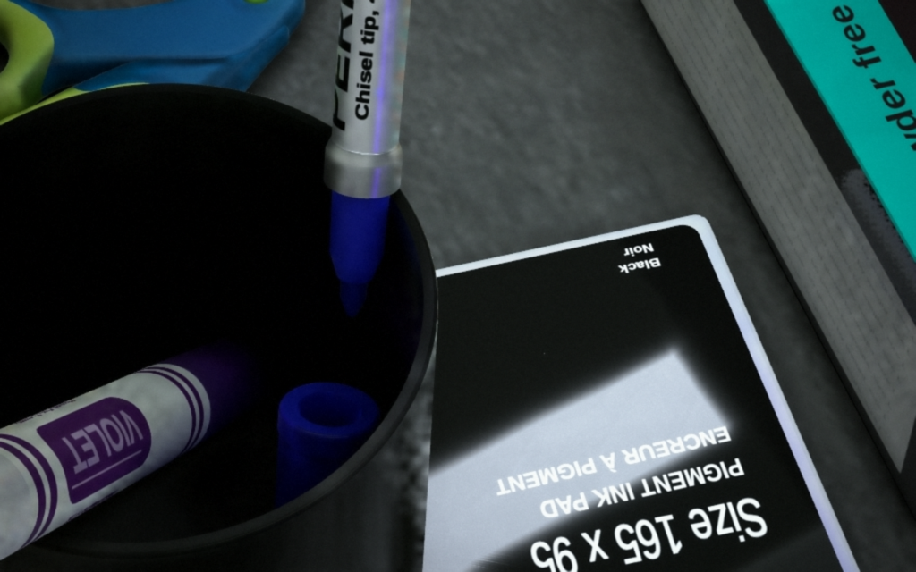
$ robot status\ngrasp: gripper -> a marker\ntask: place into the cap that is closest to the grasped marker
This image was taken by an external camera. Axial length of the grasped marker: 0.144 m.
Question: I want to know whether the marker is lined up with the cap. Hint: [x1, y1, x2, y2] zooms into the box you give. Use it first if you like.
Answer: [190, 160, 530, 500]
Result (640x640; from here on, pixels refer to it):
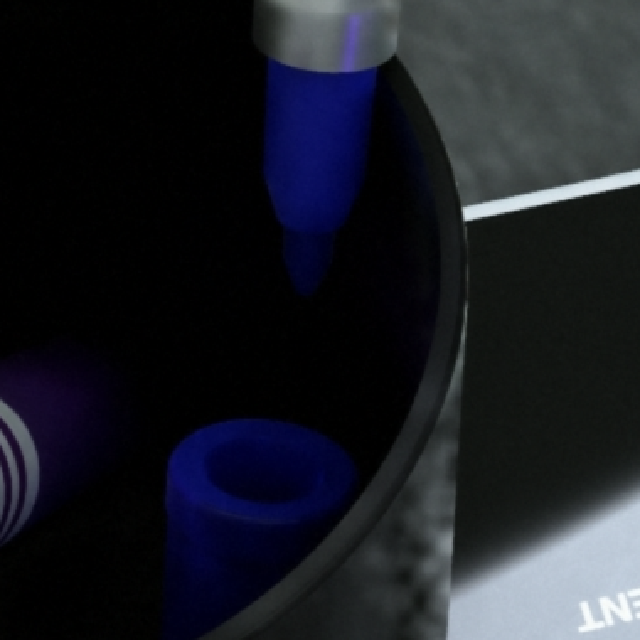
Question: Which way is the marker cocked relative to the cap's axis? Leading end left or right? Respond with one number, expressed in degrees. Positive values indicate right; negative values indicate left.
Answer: 0.6
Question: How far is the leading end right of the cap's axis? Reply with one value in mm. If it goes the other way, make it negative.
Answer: 2.0
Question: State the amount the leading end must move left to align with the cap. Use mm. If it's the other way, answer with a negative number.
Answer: 2.0
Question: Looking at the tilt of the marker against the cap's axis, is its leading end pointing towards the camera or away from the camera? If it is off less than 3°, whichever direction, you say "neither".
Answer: neither
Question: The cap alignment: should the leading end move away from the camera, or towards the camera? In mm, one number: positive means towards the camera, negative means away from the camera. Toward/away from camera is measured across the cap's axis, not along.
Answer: 3.0
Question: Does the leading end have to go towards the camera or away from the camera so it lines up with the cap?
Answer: Towards
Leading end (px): [304, 291]
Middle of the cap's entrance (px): [264, 468]
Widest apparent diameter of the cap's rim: 114 px
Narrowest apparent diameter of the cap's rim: 62 px
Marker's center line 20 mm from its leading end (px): [322, 73]
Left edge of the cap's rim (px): [206, 463]
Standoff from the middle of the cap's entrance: 15.7 mm
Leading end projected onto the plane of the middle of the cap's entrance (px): [290, 451]
